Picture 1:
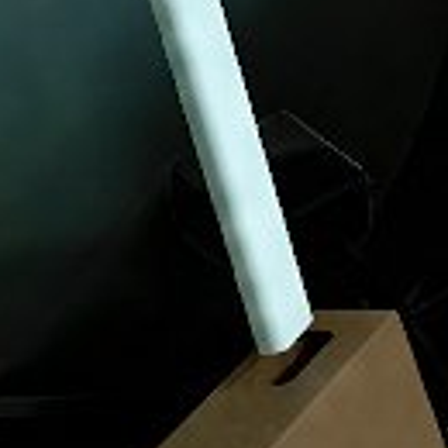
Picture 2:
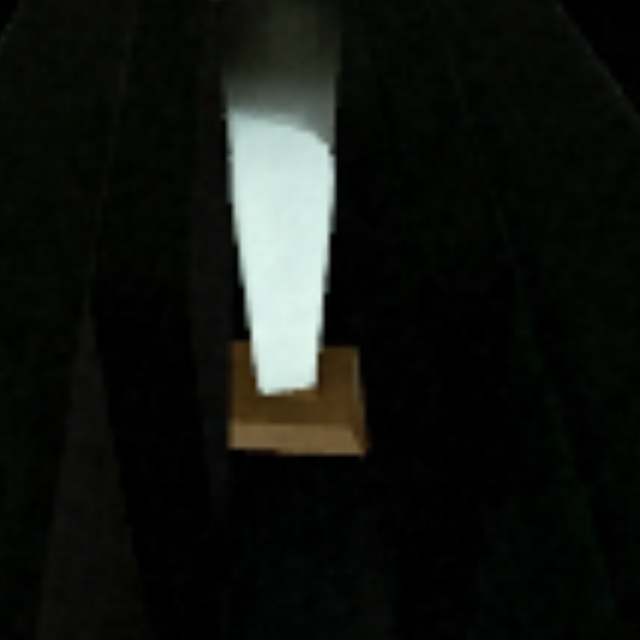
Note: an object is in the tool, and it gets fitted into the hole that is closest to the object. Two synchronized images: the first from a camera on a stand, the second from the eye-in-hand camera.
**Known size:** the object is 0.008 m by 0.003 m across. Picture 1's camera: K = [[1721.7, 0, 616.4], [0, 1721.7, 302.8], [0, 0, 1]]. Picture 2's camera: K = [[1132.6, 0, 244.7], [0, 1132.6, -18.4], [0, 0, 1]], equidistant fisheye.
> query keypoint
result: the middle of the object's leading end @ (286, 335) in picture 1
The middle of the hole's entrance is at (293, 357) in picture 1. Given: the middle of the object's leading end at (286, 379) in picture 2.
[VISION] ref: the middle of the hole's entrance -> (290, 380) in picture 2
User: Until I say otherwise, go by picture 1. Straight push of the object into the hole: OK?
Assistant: No. Swing the object's rear end 4° left and 6° toward the camera, pivoting on its leading end. Turn it 13° clockwise, as seen from its rear end. Then push it straight in.
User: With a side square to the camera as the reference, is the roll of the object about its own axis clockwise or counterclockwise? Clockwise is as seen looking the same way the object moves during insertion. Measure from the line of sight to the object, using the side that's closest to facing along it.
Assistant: clockwise
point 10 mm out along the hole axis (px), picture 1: (258, 267)
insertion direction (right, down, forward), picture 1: [0.23, 0.85, 0.48]
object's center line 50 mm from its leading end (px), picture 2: (284, 281)
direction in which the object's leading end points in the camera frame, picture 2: [0.04, 0.52, 0.85]
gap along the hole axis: 3 mm
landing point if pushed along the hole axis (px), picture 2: (288, 383)
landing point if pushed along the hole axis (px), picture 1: (295, 359)
